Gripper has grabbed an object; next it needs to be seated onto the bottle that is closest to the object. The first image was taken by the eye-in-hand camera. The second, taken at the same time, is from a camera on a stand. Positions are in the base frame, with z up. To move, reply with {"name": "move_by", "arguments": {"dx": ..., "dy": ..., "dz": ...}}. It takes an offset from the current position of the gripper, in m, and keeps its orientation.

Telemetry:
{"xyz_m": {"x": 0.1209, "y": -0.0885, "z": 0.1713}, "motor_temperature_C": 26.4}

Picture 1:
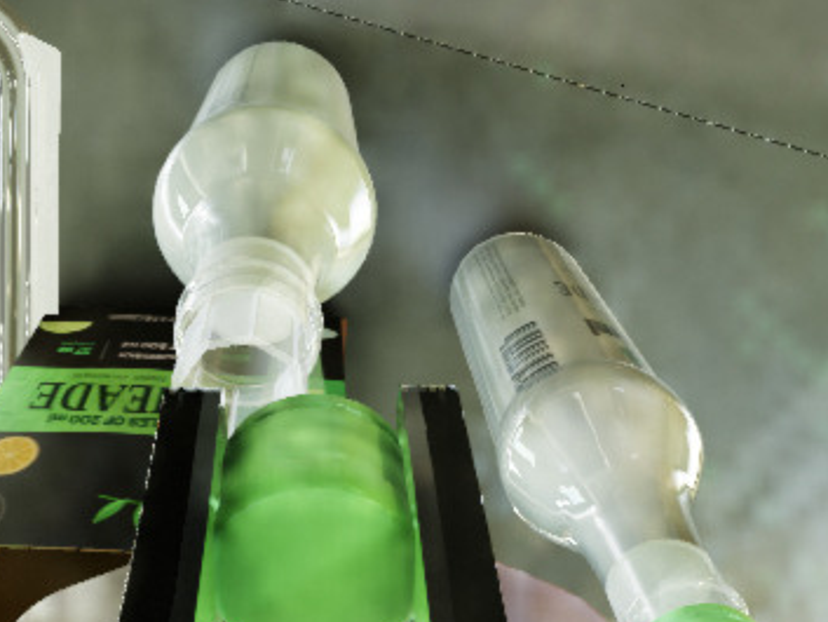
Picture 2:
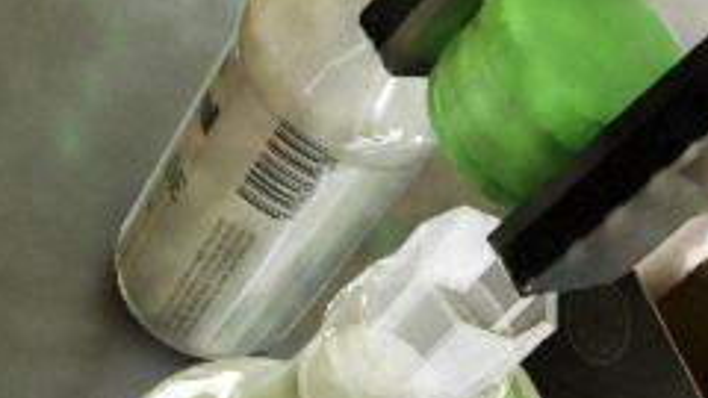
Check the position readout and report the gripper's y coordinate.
-0.0885
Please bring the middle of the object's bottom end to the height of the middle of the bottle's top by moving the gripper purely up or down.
{"name": "move_by", "arguments": {"dx": 0.0000, "dy": 0.0000, "dz": -0.0127}}
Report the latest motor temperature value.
26.4 C
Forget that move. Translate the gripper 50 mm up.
{"name": "move_by", "arguments": {"dx": 0.0000, "dy": 0.0000, "dz": 0.0500}}
